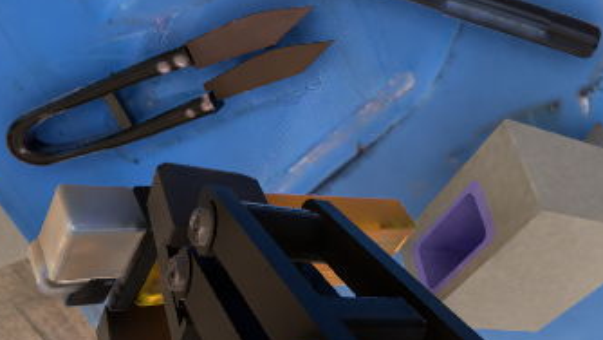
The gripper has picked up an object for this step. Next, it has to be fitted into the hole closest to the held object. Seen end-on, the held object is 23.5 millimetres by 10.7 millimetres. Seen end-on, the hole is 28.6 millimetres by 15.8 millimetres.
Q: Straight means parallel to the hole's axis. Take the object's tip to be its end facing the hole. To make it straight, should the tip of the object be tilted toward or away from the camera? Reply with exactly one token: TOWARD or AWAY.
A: TOWARD

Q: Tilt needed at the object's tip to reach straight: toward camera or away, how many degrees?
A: Toward, 17°

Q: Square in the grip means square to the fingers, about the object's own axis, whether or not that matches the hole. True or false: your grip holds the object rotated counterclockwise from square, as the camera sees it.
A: False

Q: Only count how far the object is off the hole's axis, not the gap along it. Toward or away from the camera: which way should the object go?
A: Toward the camera

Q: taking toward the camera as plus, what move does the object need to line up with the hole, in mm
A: +2.0 mm

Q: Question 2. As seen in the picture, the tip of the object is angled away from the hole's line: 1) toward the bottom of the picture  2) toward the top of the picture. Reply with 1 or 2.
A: 2

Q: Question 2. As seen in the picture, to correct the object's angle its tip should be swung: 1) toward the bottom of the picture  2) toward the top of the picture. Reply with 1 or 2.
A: 1

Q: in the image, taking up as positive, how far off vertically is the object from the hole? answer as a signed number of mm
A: -2.3 mm

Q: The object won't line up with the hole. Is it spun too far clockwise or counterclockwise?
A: It's spun 9° too far counterclockwise.

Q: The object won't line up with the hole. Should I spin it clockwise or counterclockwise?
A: Spin it 9° clockwise.

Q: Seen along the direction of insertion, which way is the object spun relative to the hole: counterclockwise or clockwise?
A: It's spun counterclockwise.
